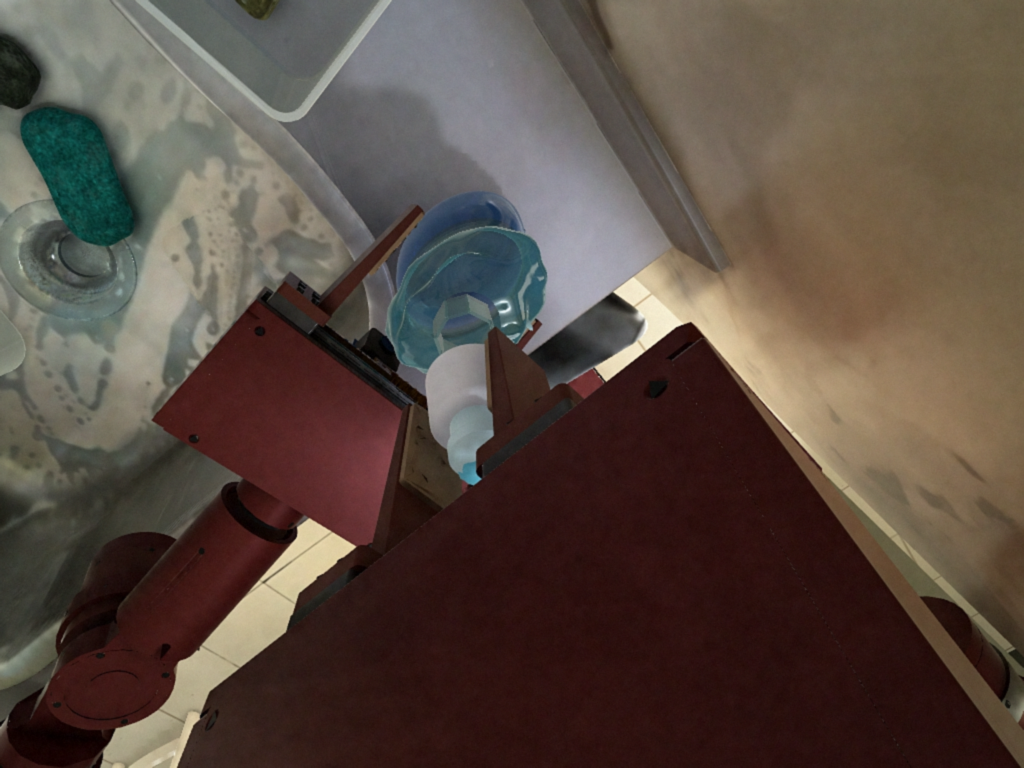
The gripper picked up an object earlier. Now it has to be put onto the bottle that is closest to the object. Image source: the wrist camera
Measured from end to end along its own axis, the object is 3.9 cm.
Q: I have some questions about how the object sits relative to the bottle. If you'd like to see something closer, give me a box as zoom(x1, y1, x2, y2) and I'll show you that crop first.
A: zoom(350, 270, 570, 490)
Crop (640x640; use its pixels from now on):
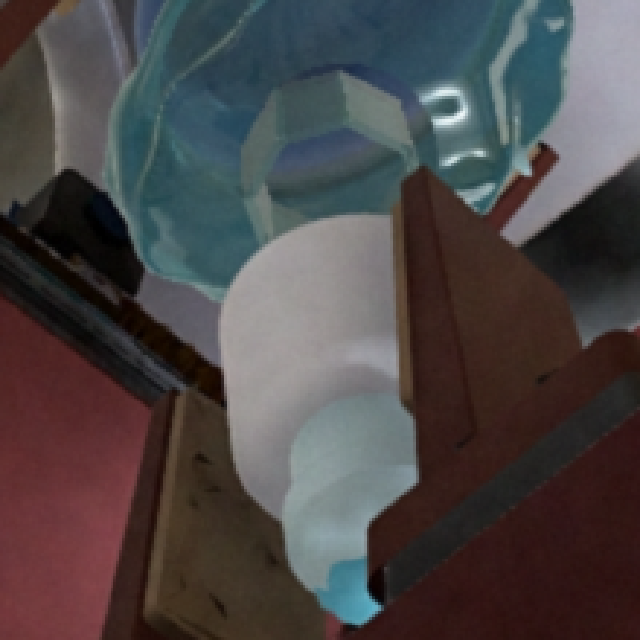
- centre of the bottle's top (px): [338, 205]
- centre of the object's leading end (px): [352, 323]
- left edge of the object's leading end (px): [220, 345]
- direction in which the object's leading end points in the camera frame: [-0.17, -0.62, 0.77]
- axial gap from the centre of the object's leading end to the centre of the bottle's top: 36.8 mm
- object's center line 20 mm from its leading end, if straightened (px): [364, 407]
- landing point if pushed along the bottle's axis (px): [335, 203]
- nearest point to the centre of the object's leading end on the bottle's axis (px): [356, 326]
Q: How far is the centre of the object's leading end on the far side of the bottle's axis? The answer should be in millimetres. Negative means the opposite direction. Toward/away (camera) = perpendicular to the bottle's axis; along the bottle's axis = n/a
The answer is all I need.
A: -0.4
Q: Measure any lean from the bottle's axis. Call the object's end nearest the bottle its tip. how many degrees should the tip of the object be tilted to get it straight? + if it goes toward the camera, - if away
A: -12°
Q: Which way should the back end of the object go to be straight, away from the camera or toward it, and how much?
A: Toward the camera, 12 degrees.
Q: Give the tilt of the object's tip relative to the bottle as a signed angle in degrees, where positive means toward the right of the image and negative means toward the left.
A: -2°
